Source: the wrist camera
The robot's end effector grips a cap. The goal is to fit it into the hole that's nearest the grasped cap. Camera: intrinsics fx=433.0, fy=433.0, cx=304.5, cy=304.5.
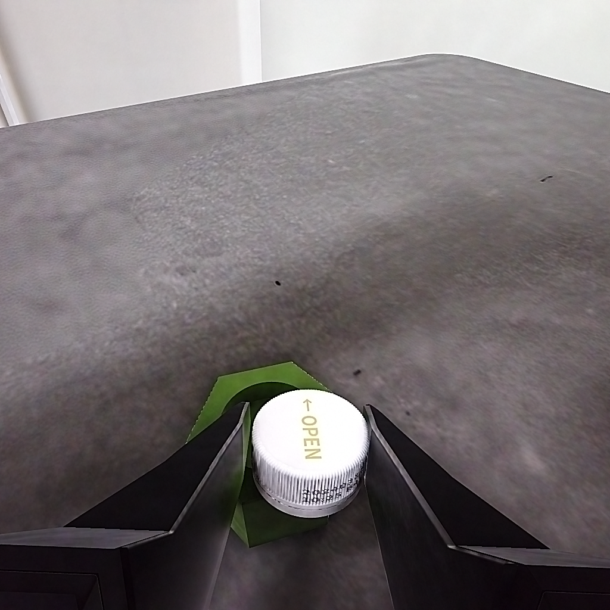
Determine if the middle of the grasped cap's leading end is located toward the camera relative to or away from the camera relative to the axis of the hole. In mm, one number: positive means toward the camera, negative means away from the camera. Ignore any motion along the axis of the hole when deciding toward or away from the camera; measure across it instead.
17.9

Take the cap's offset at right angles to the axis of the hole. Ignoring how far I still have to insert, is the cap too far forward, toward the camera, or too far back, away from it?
It's too far forward.

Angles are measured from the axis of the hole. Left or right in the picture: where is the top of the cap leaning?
Right

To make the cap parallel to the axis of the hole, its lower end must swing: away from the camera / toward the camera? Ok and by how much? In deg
Away, 11.3°
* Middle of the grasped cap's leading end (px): [307, 466]
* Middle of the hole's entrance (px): [270, 422]
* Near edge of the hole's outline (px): [269, 470]
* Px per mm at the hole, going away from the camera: 2.8
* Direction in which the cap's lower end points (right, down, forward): [-0.06, 0.86, 0.51]
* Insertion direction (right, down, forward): [-0.02, 0.74, 0.67]
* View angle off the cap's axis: 39.0°
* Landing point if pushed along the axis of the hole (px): [307, 477]
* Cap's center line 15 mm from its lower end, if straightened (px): [309, 437]
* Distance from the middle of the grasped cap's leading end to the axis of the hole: 20.9 mm
